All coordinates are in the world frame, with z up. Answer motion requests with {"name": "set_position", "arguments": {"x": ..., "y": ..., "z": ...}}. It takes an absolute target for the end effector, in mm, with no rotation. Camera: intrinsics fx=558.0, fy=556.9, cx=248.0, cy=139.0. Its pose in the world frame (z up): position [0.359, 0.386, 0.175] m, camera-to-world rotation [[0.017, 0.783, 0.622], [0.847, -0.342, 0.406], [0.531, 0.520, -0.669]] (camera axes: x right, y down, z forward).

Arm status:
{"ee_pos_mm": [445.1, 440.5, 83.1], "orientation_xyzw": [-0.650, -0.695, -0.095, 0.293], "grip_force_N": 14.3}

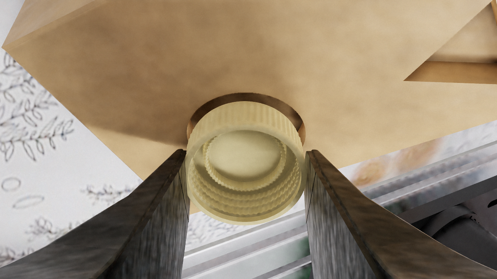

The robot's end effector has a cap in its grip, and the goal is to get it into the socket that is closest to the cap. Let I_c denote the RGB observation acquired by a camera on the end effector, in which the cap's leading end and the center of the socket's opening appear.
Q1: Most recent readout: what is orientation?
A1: [-0.650, -0.695, -0.095, 0.293]
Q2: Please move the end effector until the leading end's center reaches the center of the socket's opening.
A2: {"name": "set_position", "arguments": {"x": 444.6, "y": 443.2, "z": 79.5}}
